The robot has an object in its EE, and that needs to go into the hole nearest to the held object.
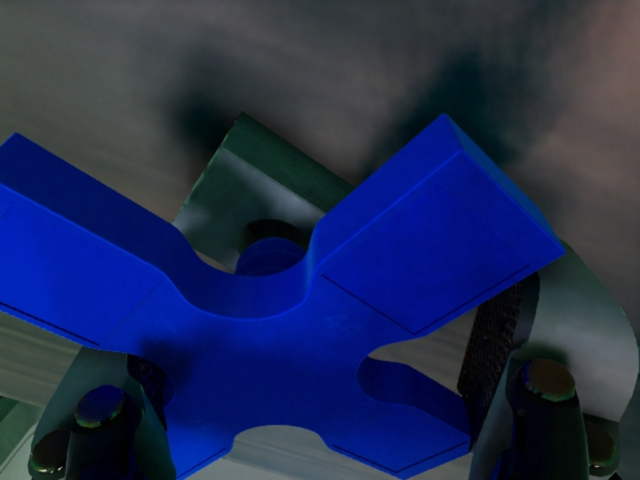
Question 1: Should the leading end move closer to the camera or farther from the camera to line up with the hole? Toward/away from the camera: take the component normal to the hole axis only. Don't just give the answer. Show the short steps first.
Leading end at (276, 257), hole at (274, 249)
Gap along the axis ≈ 4.4 mm
Pushed straight in, it lands at (279, 247)
Its miss has a component of 2.8 px closer to the camera
Scale that way ≈ 2.45 px/mm
Offset = 2.8 / 2.45 = 1.1 mm
=> farther
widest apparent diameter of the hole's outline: 77 px
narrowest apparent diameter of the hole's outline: 55 px
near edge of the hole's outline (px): (282, 220)
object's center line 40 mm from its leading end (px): (265, 378)
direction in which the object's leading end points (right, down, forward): [-0.01, -0.65, 0.76]
